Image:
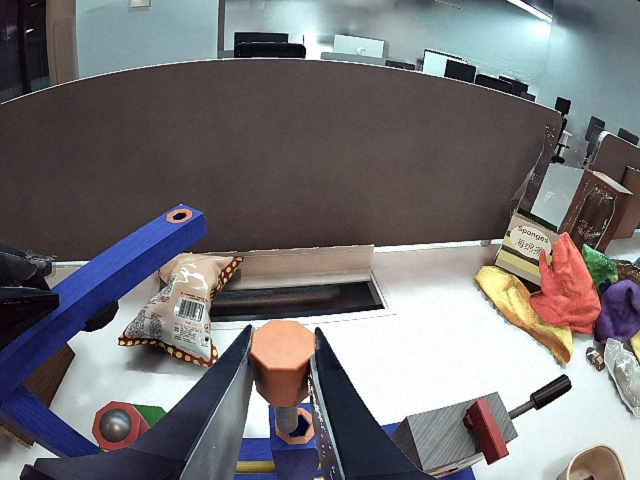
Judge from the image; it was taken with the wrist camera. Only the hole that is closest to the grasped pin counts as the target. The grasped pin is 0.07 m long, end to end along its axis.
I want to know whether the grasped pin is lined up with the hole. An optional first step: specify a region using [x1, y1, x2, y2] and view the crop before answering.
[220, 370, 320, 470]
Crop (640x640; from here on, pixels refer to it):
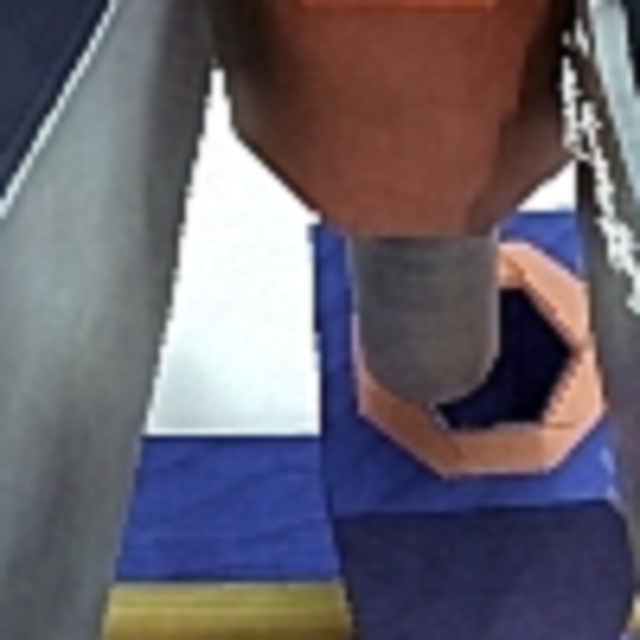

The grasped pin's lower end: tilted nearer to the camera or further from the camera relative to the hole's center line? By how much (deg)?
nearer, 2°

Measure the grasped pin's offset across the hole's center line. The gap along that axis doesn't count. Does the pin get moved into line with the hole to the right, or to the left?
right

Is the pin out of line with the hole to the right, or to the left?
left

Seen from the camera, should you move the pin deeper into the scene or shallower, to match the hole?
Deeper

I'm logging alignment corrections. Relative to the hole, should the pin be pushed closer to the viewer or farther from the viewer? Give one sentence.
It should be pushed farther from the viewer.
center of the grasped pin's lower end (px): [429, 368]
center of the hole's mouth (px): [485, 356]
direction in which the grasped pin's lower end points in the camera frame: [-0.06, 0.83, 0.55]
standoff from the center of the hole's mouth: 4.0 mm
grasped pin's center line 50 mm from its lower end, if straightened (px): [419, 66]
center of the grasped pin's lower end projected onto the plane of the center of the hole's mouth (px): [430, 384]
